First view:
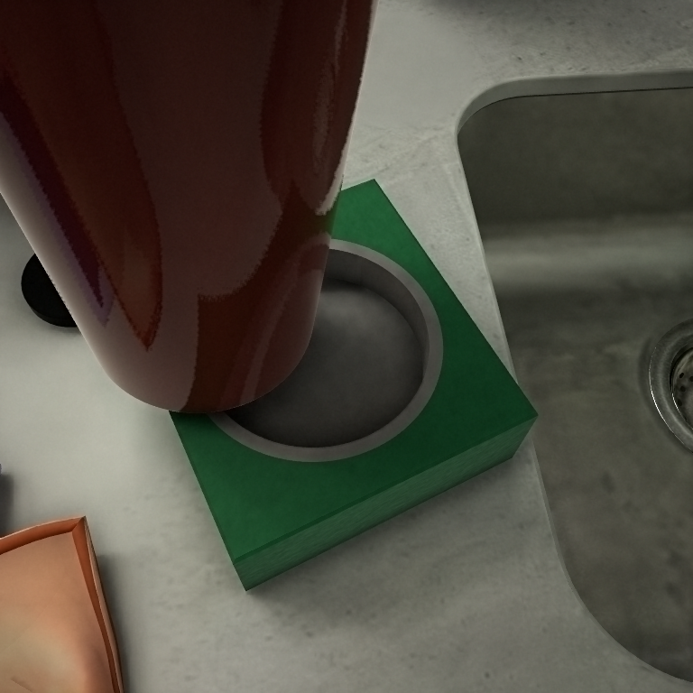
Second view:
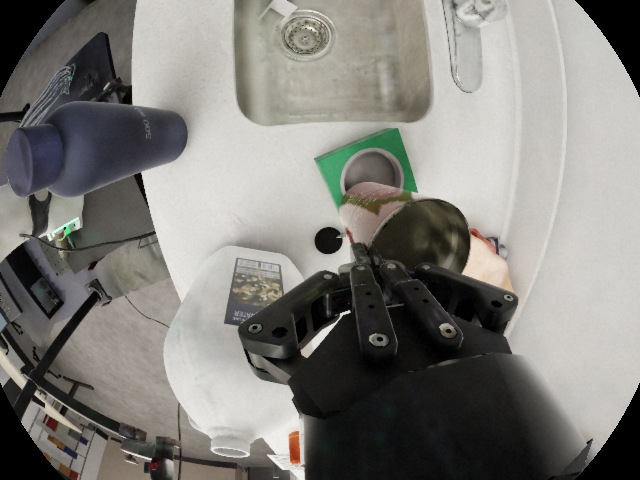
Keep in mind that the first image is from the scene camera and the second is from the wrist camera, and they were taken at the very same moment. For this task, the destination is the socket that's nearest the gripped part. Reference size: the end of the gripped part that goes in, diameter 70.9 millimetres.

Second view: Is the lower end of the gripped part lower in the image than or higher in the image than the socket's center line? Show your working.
Leading end at (366, 209), socket at (373, 181)
Gap along the axis ≈ 3.2 mm
Pushed straight in, it lands at (365, 209)
Its miss has a component of 27.5 px down in the image
Scale that way ≈ 0.8 px/mm
Offset = 27.5 / 0.8 = 34.4 mm
Final answer: lower
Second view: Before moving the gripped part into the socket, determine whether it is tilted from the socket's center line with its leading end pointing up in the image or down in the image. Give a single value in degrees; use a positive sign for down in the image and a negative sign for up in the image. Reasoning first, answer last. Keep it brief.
Leading end at (366, 209)
50 mm back along its center line: (380, 221)
If it were straight, that would be at (381, 224)
The difference has a component of 2.7 px up in the image
At about 0.91 px/mm, that's 2.7 / 0.91 = 3.0 mm
Its back end leans asin(3.0 / 50) = 3° that way, so its leading end points down in the image
Final answer: 3
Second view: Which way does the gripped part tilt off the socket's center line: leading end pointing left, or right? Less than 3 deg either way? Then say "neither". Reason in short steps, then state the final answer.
Leading end at (366, 209)
50 mm back along its center line: (380, 221)
If it were straight, that would be at (381, 224)
The difference has a component of 0.9 px left
At about 0.9 px/mm, that's 0.9 / 0.9 = 1.0 mm
Its back end leans asin(1.0 / 50) = 1° that way, so its leading end points right
Final answer: neither
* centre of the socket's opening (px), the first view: (314, 339)
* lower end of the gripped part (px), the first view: (203, 316)
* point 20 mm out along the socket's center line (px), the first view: (313, 304)
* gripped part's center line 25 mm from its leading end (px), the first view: (196, 267)
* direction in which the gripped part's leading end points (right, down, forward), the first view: [-0.08, 0.52, 0.85]
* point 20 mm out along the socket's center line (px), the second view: (379, 184)
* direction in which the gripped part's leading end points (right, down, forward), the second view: [-0.11, -0.36, 0.93]
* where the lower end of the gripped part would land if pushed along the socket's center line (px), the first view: (205, 321)
